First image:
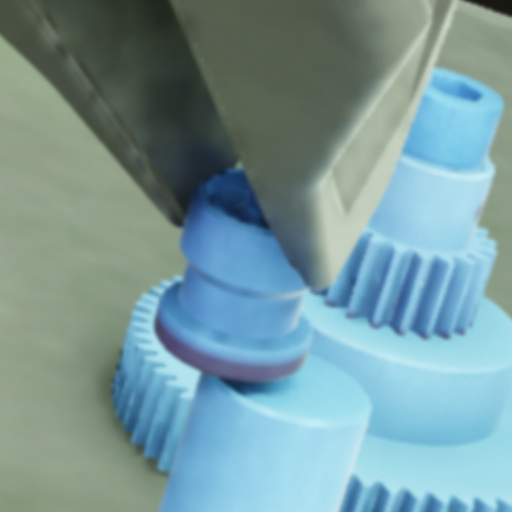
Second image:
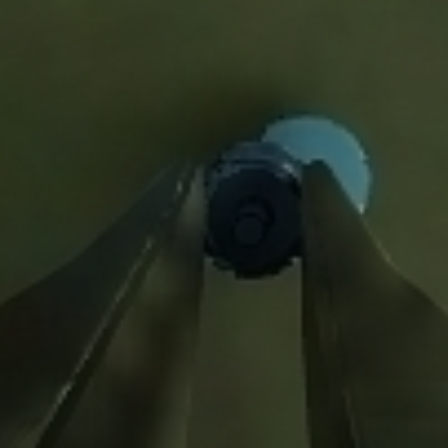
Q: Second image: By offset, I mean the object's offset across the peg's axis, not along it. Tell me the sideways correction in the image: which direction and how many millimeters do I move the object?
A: Right, 5.9 mm

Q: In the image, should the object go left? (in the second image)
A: No

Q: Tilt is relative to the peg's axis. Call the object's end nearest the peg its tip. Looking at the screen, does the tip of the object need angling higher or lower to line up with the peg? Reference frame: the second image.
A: Lower

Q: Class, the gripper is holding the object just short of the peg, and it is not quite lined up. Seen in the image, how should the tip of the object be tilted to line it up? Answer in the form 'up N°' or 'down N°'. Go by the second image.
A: down 4°

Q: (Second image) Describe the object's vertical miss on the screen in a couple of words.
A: Too far down
